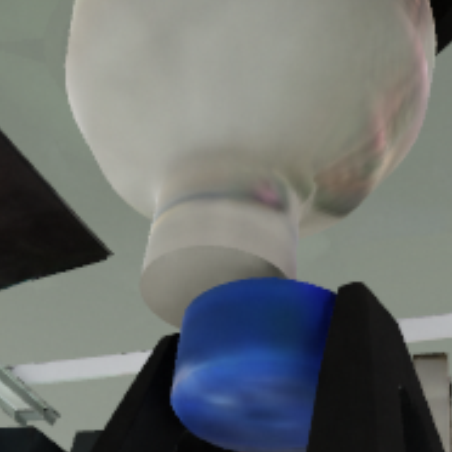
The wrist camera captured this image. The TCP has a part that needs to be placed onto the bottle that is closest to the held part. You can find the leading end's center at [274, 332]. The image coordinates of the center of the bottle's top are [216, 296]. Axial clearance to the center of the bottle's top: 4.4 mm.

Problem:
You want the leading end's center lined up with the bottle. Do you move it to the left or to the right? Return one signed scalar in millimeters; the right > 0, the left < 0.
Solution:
-9
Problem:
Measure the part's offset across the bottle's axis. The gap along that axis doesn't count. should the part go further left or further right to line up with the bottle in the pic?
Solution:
further left
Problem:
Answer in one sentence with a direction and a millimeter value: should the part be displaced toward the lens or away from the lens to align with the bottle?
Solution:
It should be displaced 2 mm toward the lens.
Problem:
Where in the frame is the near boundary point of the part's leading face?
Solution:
[282, 278]
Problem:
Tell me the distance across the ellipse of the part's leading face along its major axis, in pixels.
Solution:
185 px
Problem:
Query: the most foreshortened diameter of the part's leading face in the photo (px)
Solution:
98 px
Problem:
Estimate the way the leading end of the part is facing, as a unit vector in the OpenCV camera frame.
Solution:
[0.02, -0.83, 0.55]
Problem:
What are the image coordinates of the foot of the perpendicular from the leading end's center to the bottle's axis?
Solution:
[214, 319]
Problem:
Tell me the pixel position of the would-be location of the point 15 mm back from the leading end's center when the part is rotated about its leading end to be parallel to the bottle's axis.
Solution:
[269, 421]
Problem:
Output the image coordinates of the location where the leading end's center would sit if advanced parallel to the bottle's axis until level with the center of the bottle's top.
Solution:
[275, 308]
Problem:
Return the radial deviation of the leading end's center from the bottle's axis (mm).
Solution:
9 mm
